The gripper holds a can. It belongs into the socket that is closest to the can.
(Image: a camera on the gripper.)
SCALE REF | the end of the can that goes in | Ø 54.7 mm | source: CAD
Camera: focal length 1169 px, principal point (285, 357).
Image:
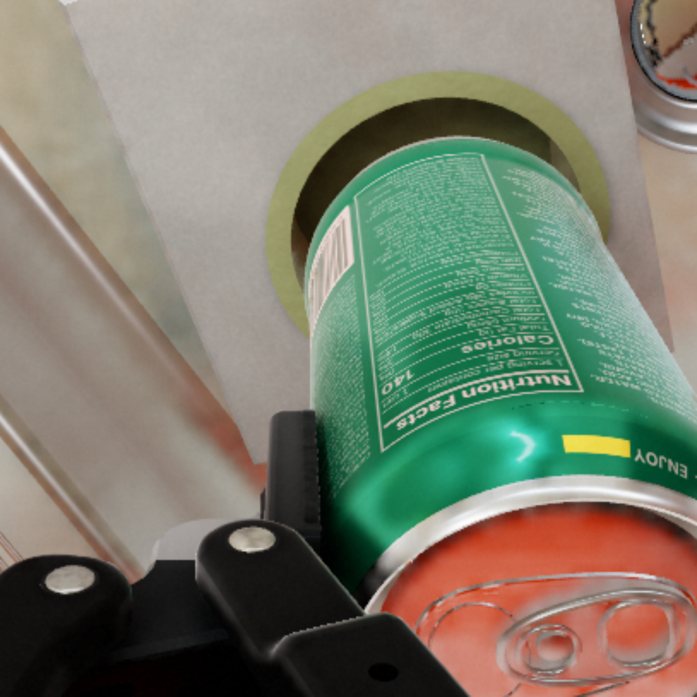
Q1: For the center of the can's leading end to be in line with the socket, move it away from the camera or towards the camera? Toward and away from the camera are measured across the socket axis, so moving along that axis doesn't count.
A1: away
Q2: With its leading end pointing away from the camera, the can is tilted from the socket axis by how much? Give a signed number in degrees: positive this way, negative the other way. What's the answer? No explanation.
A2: 0.7
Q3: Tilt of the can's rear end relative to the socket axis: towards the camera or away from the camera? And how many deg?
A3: towards, 0.7°
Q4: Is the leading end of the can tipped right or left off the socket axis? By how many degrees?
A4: right, 0.7°
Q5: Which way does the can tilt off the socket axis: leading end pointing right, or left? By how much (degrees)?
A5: right, 0.7°
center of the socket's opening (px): (437, 238)
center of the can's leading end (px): (448, 263)
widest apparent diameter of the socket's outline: 296 px
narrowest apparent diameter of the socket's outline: 260 px
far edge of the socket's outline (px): (471, 356)
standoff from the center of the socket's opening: 19 mm
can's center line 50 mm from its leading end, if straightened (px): (492, 414)
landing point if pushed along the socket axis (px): (435, 220)
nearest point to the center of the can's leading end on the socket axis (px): (449, 283)
